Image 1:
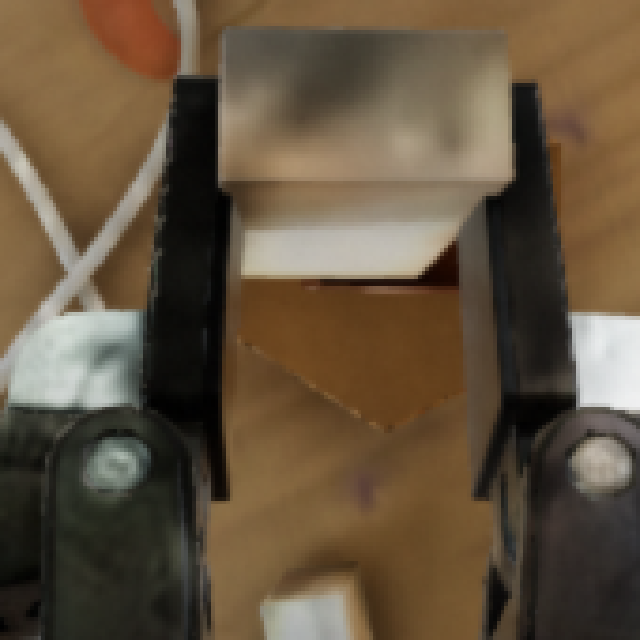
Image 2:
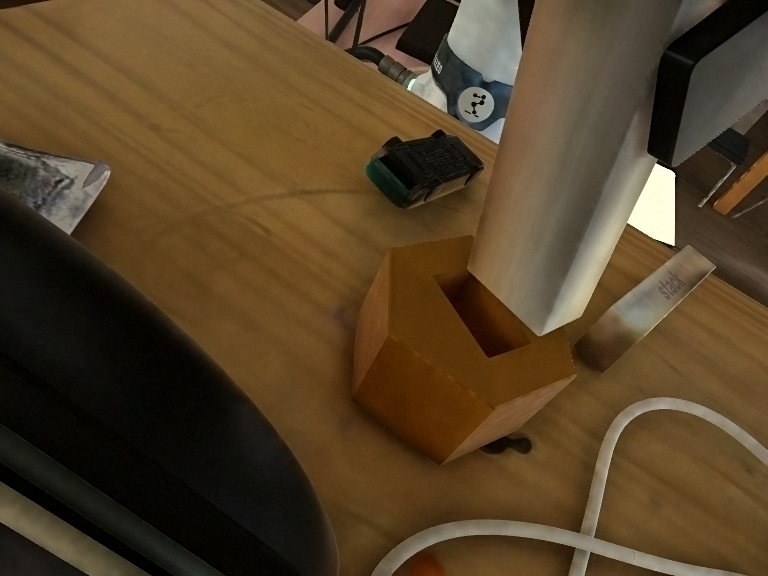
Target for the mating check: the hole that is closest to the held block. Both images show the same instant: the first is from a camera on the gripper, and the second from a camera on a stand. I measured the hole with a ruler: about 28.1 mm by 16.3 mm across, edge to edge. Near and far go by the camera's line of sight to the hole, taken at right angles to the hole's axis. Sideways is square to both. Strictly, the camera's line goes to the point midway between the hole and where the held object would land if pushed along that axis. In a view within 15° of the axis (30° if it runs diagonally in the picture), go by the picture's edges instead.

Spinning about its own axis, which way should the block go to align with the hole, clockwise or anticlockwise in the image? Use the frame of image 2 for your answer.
It should go clockwise.
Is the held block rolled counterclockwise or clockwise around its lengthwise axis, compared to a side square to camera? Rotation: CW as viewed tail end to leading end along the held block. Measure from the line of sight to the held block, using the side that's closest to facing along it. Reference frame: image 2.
Clockwise
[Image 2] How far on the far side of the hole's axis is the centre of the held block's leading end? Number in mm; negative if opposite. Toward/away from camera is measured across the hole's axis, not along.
-4.8
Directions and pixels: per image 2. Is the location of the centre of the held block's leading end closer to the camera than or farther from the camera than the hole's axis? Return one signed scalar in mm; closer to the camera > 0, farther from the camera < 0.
+4.8
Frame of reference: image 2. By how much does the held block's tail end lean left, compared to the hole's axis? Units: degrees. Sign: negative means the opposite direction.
+14
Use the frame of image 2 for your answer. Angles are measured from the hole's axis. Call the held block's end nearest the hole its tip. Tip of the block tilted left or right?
Right
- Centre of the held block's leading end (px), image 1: (329, 228)
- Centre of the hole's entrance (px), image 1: (390, 240)
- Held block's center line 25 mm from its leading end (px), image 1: (338, 199)
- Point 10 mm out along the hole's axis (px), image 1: (383, 241)
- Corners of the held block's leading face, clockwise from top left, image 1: (240, 179), (418, 180), (420, 277), (238, 276)
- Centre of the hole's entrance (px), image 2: (481, 308)
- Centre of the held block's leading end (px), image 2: (521, 292)
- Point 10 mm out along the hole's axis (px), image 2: (498, 285)
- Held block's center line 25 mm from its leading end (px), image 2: (552, 206)
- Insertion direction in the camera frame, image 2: [-0.32, 0.63, 0.71]
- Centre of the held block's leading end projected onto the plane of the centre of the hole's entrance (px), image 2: (490, 331)
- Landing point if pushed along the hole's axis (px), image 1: (346, 228)
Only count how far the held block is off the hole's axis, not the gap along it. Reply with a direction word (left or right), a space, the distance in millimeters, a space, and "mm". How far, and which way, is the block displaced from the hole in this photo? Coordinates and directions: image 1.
left 7.0 mm
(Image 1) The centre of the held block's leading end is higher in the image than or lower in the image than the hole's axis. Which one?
Higher
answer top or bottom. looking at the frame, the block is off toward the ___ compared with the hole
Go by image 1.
top
